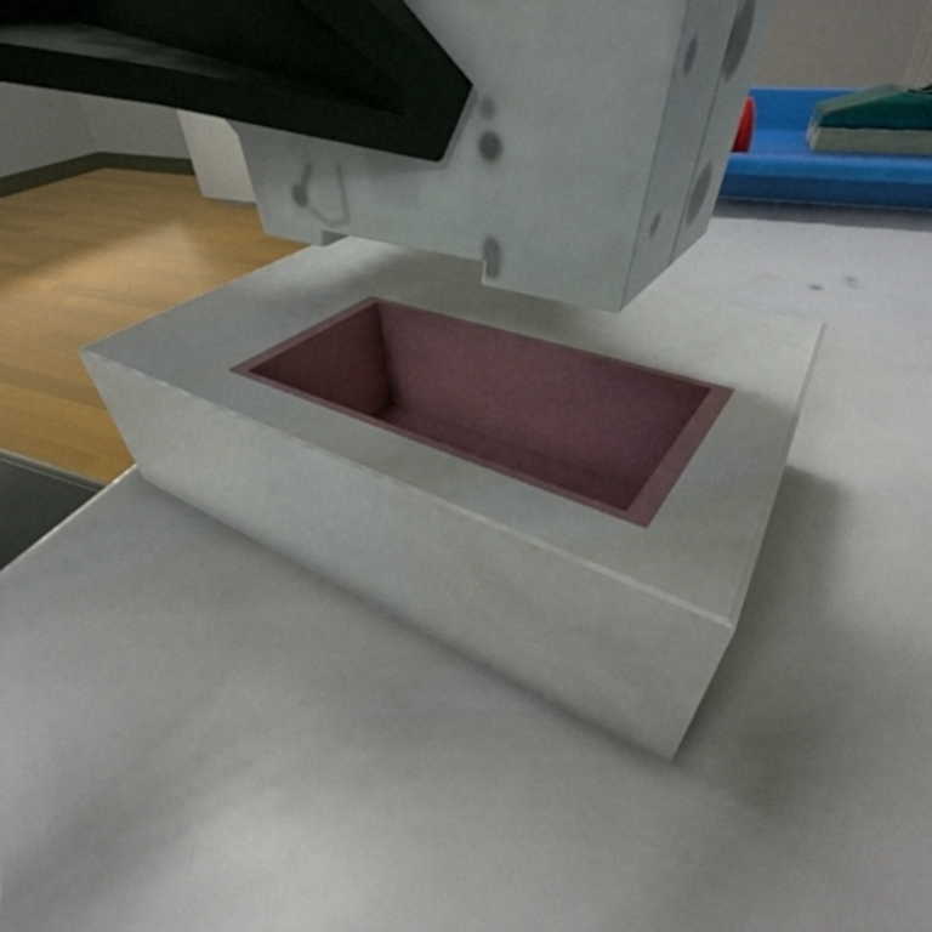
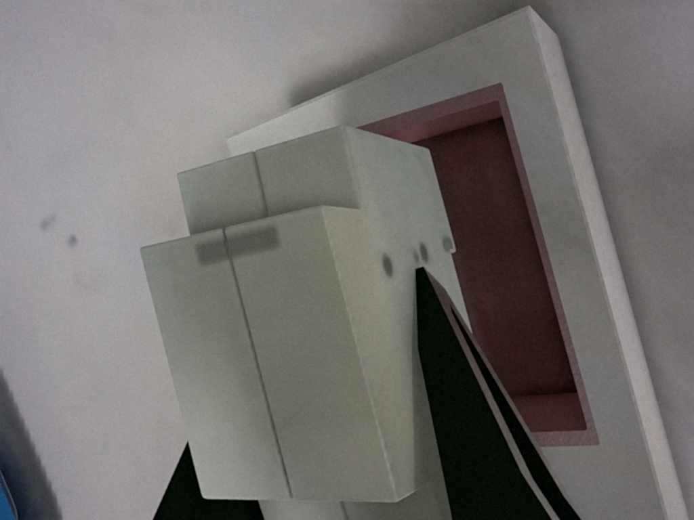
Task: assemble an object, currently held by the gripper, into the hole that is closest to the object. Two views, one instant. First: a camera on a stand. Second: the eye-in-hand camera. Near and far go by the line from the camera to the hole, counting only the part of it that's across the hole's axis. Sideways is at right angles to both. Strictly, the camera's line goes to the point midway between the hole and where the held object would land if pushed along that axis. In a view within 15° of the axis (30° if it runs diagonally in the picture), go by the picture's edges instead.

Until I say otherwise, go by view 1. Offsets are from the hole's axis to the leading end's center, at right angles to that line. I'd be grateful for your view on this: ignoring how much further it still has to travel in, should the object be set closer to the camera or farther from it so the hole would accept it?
closer
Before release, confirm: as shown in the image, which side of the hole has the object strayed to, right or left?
Right
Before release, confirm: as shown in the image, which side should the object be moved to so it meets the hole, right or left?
Left
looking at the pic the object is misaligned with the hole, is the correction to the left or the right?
to the left
